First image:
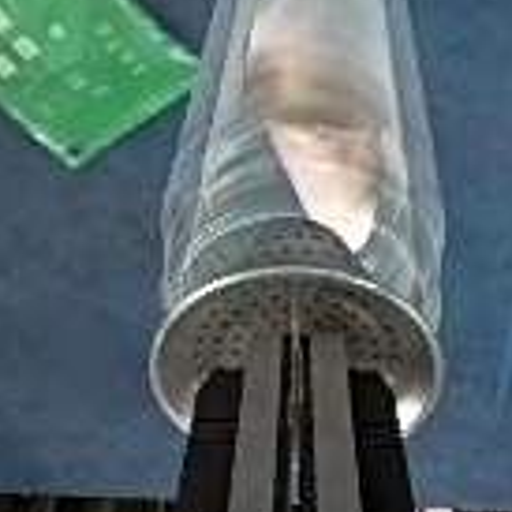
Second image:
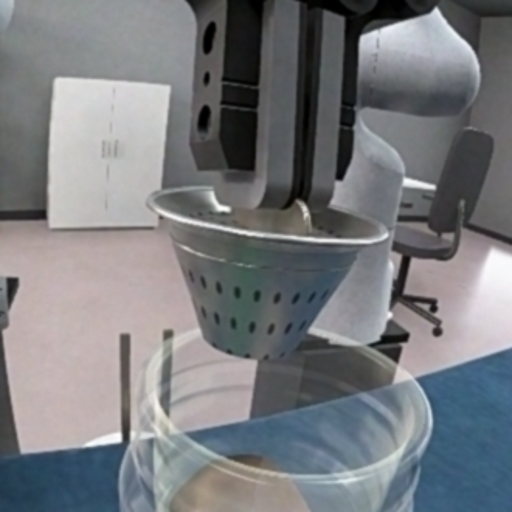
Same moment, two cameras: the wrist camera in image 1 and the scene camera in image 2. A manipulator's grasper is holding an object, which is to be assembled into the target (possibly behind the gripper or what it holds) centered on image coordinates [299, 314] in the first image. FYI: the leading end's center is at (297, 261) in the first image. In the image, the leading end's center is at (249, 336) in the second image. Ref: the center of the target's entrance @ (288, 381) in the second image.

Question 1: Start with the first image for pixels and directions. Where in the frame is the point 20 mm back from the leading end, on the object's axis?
(296, 343)
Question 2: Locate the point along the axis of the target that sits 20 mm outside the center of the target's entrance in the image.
(295, 398)
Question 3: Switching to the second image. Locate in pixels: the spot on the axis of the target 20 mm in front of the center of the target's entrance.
(305, 280)
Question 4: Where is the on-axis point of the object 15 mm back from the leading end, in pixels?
(259, 268)
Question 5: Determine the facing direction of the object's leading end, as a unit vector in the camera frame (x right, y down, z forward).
[-0.13, 0.95, 0.28]
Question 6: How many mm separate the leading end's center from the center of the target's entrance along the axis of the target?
1.8 mm
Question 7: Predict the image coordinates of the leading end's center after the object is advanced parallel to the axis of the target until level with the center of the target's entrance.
(248, 344)
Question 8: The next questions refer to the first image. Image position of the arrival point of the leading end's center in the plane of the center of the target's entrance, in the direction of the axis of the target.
(298, 254)
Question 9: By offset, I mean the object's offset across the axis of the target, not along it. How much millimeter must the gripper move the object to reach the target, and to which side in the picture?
0.7 mm to the right
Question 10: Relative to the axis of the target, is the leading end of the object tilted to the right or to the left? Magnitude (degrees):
1.1 deg left
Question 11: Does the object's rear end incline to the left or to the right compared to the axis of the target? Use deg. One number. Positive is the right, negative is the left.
+1.1
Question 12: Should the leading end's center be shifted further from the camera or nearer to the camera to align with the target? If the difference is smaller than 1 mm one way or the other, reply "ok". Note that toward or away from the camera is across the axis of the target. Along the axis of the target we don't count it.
Further
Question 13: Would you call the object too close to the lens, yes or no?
Yes
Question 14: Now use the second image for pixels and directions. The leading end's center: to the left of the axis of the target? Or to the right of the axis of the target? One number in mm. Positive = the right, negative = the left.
-8.8
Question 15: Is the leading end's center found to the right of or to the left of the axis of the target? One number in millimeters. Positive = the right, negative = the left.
-8.8
